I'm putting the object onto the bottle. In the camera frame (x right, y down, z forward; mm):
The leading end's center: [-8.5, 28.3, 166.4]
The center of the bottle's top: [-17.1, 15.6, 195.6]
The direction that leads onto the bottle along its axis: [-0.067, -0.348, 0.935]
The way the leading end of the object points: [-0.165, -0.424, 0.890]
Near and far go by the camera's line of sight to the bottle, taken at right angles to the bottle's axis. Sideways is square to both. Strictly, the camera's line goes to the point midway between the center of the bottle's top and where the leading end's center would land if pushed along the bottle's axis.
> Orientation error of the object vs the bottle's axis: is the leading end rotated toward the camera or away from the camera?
Toward

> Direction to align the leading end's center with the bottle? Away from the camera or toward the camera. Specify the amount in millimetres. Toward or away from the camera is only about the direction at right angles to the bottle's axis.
Toward, 1.6 mm

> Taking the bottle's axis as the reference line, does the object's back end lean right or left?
Right

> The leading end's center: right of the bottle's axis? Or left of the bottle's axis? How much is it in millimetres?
Right, 6.5 mm
